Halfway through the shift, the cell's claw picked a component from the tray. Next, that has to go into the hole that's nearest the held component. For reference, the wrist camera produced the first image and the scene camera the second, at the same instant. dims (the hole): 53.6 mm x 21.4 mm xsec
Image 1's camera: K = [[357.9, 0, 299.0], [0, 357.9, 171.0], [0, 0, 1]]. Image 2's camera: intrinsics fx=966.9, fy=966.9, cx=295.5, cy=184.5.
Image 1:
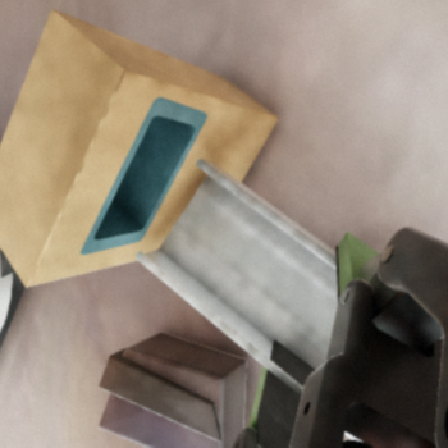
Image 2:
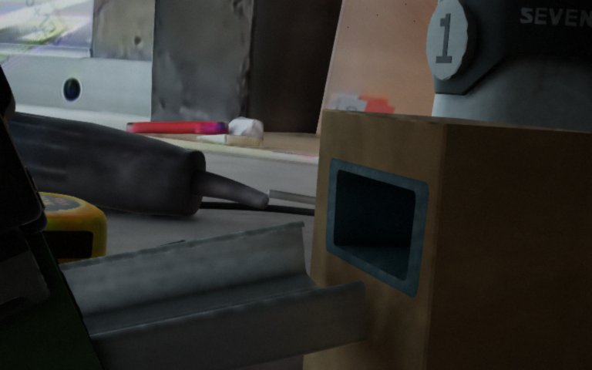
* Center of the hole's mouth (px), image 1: (146, 180)
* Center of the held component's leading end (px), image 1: (177, 207)
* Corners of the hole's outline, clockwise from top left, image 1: (153, 115), (198, 124), (141, 232), (92, 240)
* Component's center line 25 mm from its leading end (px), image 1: (223, 243)
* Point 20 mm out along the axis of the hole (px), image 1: (179, 213)
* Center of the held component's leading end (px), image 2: (331, 277)
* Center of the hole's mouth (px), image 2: (369, 220)
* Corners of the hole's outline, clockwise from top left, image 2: (337, 168), (416, 191), (408, 284), (331, 244)
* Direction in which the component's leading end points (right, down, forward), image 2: [0.95, -0.16, 0.28]
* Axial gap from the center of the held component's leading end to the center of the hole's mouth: 5.2 mm
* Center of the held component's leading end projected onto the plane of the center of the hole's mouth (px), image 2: (350, 277)
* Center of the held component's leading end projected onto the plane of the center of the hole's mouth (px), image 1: (169, 200)
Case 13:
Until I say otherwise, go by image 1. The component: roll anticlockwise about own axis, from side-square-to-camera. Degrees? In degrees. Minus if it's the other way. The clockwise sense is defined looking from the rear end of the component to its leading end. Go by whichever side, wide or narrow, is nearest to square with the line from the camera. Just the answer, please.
20
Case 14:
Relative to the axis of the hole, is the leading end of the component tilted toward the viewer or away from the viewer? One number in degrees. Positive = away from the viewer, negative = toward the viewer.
-10
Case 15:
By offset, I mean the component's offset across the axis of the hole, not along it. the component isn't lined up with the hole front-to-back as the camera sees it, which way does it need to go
forward, toward the camera
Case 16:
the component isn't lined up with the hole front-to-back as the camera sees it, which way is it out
back, away from the camera
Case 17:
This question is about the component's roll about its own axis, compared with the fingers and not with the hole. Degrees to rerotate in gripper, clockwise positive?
-11°
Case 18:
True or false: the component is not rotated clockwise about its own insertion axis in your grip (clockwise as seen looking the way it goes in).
False
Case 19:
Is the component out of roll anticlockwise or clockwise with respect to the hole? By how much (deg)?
10 deg clockwise
